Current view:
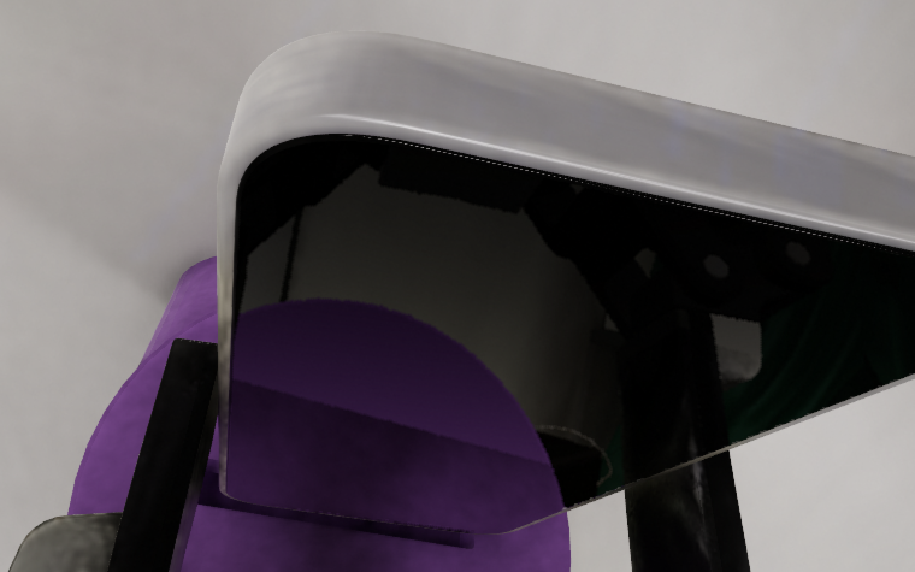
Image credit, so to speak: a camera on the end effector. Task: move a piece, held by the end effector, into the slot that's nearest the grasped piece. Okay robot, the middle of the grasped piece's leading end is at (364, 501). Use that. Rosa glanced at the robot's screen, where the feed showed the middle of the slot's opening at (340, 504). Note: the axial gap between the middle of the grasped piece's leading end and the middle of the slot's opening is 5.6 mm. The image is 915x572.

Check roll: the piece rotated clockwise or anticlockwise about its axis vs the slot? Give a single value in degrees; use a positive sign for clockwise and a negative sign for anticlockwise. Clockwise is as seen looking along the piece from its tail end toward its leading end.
-1
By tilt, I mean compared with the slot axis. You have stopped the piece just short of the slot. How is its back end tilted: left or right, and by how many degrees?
Left, 2°
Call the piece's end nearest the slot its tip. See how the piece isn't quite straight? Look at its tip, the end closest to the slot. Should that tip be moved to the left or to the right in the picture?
Left
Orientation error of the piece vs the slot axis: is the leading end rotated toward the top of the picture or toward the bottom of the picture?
up
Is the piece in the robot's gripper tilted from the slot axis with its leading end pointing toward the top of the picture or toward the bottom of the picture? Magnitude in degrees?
4 degrees up
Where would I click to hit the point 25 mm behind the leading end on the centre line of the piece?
(384, 481)
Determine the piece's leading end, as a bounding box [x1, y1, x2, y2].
[244, 466, 476, 535]
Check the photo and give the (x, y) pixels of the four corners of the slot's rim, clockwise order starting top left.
(202, 457), (475, 505), (474, 549), (190, 503)
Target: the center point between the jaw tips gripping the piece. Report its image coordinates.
(451, 348)
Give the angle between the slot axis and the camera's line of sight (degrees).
17
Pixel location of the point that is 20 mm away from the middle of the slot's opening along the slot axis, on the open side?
(356, 484)
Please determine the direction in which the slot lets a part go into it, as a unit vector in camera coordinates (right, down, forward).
[-0.25, 0.53, 0.81]
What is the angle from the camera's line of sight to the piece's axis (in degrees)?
14
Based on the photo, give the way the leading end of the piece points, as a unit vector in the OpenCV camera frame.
[-0.21, 0.48, 0.85]
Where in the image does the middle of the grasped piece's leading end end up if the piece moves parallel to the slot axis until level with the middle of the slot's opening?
(359, 506)
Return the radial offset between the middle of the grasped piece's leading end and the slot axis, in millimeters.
5.3
